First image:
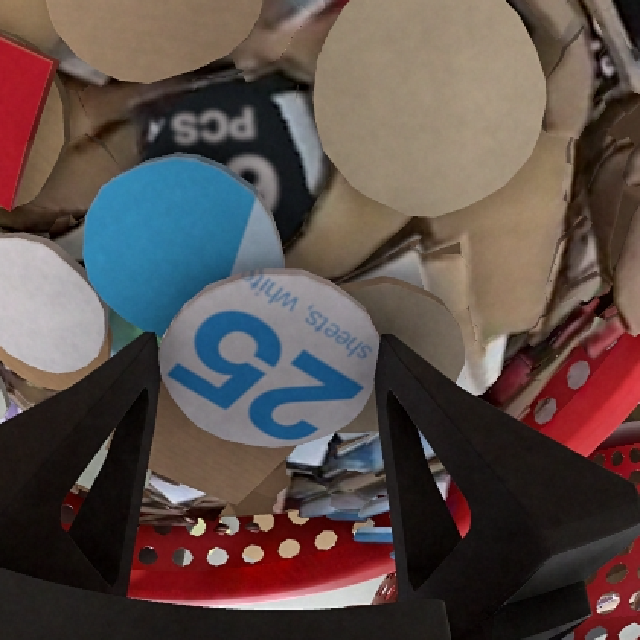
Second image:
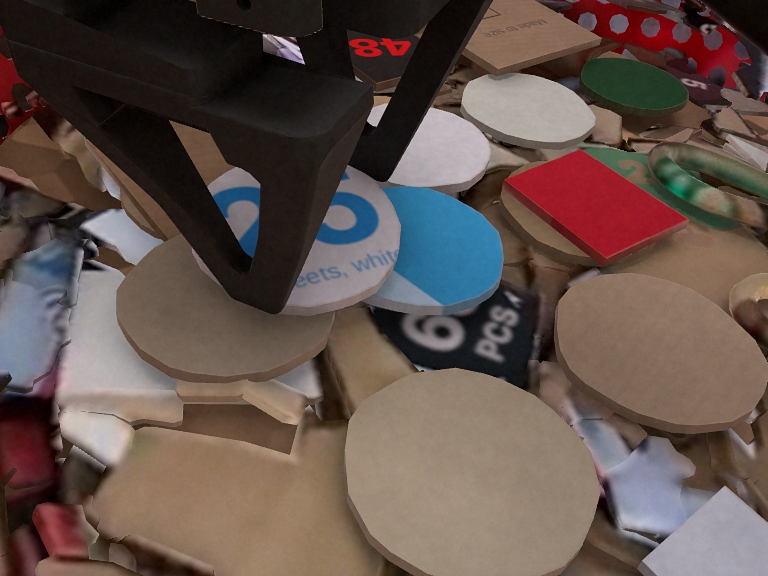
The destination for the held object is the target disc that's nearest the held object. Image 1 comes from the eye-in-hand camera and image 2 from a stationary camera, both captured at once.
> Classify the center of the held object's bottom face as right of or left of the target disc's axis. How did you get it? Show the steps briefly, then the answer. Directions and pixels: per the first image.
Leading end at (269, 364), target disc at (368, 370)
Gap along the axis ≈ 4.1 mm
Pushed straight on, it lands at (271, 354)
Its miss has a component of 98.0 px left
Scale that way ≈ 3.61 px/mm
Offset = 98.0 / 3.61 = 27.1 mm
Final answer: left
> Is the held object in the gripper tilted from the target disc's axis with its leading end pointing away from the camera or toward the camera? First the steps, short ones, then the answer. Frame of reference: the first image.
Leading end at (269, 364)
10 mm back along its center line: (270, 387)
If it were straight, that would be at (266, 390)
The difference has a component of 2.5 px toward the camera
At about 2.83 px/mm, that's 2.5 / 2.83 = 0.9 mm
Its tail end leans asin(0.9 / 10) = 5° that way, so its leading end points away from the camera
Final answer: away
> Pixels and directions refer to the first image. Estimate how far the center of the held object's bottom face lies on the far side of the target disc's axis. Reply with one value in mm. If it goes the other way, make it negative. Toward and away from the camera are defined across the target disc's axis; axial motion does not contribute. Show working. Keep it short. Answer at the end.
The first image: leading end at (269, 364), target disc at (368, 370)
The second image: leading end at (299, 232), target disc at (229, 294)
Let g be the gap along the axis, d the offset away from the first image's camera, and s the offset to the right in the first image
s ≈ -27.1 mm
In the first image it looks -5.1 mm out along the axis: 0.67 g + 0.73 d + 0.11 s = -5.1
In the second image it looks 19.6 mm across the axis (right is positive): -0.86 d - 0.52 s = 19.6
Solving: g = 3.8 mm, d = -6.4 mm
Final answer: -6.4
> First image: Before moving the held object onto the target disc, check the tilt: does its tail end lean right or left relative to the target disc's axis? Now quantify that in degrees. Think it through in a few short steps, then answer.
Leading end at (269, 364)
10 mm back along its center line: (270, 387)
If it were straight, that would be at (266, 390)
The difference has a component of 3.9 px right
At about 3.99 px/mm, that's 3.9 / 3.99 = 1.0 mm
Its tail end leans asin(1.0 / 10) = 6° that way, so its leading end points left
Final answer: right, 6°
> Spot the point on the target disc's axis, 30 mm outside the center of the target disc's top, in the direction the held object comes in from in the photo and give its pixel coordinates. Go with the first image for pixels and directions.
(378, 454)
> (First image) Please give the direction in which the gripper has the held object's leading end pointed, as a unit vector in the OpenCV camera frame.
[0.03, -0.32, 0.95]
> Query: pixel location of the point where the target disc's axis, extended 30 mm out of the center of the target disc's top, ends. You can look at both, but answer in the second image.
(226, 200)
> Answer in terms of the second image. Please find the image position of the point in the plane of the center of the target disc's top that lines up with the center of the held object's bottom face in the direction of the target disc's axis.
(298, 243)
